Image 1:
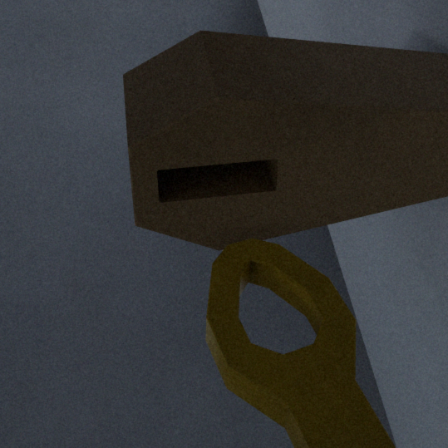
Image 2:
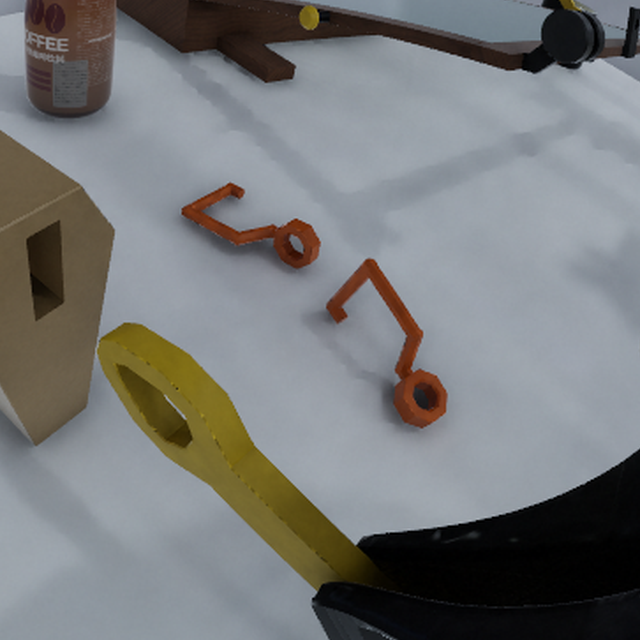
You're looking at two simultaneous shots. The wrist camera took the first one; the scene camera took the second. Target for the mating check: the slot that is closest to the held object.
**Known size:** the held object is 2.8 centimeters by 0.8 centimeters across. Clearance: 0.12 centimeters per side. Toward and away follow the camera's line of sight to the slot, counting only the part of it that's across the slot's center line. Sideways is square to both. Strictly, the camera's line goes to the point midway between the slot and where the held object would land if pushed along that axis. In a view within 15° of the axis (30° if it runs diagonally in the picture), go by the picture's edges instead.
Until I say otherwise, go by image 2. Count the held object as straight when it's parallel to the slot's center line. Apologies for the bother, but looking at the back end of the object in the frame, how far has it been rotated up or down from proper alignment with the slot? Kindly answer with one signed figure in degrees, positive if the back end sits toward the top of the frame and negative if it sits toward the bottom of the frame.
-9°

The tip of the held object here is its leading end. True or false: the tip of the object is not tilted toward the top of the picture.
False

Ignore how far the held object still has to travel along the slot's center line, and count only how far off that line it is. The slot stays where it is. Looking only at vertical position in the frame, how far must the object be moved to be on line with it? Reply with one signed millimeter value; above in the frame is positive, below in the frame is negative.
+1.8 mm

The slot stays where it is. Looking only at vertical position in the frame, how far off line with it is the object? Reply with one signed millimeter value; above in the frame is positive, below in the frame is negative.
-1.8 mm

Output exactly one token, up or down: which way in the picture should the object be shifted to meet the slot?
up

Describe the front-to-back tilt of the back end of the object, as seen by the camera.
Leaning away from the camera
